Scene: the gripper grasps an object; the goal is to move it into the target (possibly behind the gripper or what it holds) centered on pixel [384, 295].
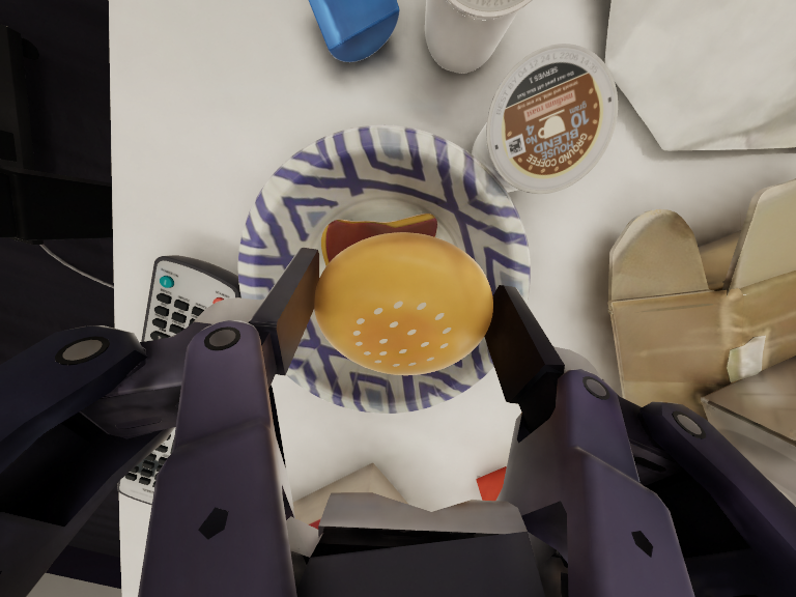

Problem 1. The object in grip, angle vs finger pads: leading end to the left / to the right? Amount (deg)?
0 degrees

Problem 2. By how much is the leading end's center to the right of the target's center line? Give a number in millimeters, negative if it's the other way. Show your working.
Leading end at [402, 309], target at [384, 295]
Gap along the axis ≈ 20.0 mm
Pushed straight in, it lands at [402, 296]
Its miss has a component of 18.4 px to the right
Scale that way ≈ 1.98 px/mm
Offset = 18.4 / 1.98 = 9.3 mm
Answer: 9.3

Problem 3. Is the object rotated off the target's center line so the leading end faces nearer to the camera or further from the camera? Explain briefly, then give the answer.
If it were straight, the object would be seen about 19° from end-on
It's seen about 44° from end-on
Its back end leans 44 - 19 = 25° further from the camera, so its leading end points nearer to the camera
Answer: Nearer

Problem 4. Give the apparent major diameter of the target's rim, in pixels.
264

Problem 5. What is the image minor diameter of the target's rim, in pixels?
256

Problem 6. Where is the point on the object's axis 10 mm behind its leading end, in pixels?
[402, 326]

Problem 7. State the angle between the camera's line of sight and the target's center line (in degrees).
16

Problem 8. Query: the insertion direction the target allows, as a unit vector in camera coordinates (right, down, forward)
[0.01, -0.28, 0.96]

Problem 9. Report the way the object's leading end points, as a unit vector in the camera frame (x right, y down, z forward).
[0.02, -0.67, 0.75]
